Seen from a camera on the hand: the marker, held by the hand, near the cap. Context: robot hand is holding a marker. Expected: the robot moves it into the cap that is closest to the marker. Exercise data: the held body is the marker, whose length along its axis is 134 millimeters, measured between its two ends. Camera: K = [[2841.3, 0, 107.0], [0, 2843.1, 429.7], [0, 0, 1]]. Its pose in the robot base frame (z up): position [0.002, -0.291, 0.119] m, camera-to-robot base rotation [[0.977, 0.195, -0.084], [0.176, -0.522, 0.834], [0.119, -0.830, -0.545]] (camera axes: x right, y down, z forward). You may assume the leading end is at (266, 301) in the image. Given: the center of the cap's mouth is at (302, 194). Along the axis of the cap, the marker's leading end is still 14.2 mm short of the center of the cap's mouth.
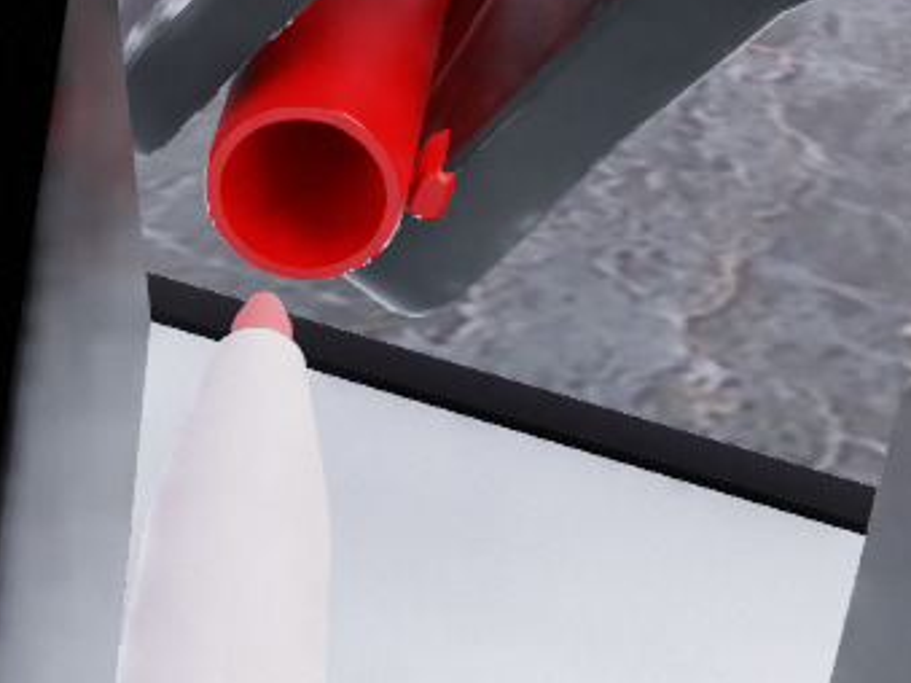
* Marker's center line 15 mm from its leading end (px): (240, 524)
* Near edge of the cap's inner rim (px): (322, 121)
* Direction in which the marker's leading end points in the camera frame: [0.12, -0.69, 0.72]
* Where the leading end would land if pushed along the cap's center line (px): (302, 164)
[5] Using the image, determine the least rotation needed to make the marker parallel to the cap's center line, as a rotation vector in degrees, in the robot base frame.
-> [-10, 0, -5]
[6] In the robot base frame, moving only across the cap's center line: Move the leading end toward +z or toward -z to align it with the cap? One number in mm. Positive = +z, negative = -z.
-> -1.7
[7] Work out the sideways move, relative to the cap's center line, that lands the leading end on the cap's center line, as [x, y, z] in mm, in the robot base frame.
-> [0.3, 0.0, -1.7]
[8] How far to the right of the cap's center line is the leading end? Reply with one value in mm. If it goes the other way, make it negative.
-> -0.4
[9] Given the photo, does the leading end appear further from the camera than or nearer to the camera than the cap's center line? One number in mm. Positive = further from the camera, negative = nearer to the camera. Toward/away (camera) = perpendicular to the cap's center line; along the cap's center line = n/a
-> -1.7
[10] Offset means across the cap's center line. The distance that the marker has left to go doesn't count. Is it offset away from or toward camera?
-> Toward
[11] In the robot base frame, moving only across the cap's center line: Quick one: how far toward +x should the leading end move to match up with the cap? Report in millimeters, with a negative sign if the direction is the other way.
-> 0.3
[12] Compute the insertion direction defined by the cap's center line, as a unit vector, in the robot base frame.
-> [0.00, 1.00, 0.02]
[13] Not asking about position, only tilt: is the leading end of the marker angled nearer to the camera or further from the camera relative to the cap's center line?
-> Nearer
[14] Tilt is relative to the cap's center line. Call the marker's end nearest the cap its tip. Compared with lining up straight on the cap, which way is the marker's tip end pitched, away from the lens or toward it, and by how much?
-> Toward the lens, 10°
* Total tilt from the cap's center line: 11 deg
